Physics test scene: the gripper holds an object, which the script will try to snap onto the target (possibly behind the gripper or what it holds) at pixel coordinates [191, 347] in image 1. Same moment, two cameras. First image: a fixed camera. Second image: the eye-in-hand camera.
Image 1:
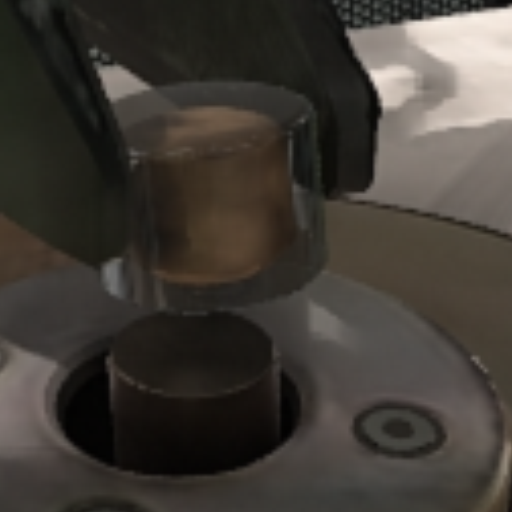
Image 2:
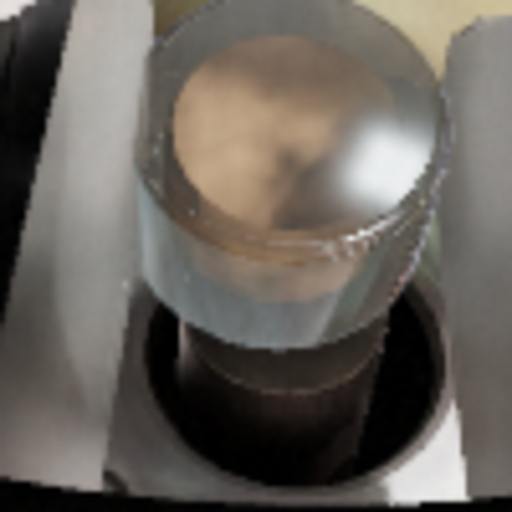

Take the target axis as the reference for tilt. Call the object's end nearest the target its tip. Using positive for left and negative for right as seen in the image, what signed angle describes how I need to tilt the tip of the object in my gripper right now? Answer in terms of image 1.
3°
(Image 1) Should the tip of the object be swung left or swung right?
It should be swung left.
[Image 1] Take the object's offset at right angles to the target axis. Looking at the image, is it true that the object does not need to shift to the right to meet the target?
Yes
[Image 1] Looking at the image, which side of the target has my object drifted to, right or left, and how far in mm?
Right, 2.5 mm
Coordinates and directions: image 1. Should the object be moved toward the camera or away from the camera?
away from the camera
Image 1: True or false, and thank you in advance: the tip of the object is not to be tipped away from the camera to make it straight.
False
